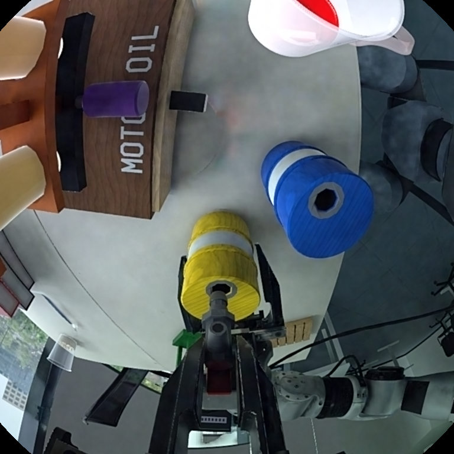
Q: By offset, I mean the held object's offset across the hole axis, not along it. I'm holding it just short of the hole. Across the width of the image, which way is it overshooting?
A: To the left.
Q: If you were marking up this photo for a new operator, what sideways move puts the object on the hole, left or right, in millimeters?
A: Right, 2 mm
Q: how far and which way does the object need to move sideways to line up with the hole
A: 2 mm right
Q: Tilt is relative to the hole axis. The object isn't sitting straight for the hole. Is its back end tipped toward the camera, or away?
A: Toward
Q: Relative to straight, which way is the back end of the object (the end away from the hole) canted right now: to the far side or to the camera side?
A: Camera side
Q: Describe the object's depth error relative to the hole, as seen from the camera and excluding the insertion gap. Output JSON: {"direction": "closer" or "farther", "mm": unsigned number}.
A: {"direction": "closer", "mm": 3}
